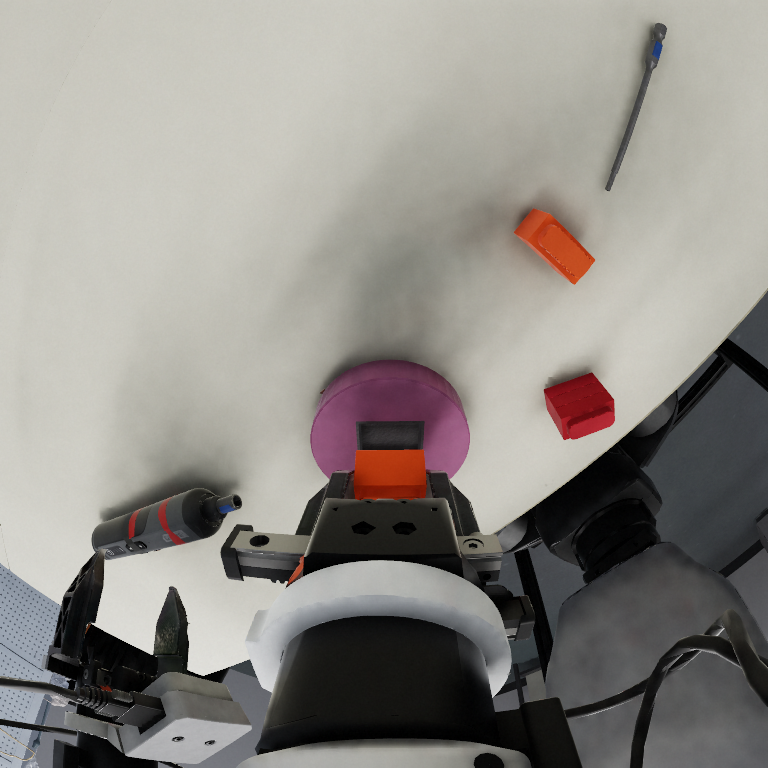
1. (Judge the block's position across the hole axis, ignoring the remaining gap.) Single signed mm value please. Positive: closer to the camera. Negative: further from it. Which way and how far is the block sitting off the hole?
2.4
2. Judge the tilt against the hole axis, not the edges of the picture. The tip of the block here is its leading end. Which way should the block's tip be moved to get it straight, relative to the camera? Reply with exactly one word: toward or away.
away
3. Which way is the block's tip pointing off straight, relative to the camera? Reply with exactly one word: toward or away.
toward
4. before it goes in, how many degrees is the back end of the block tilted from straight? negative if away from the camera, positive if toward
-9°
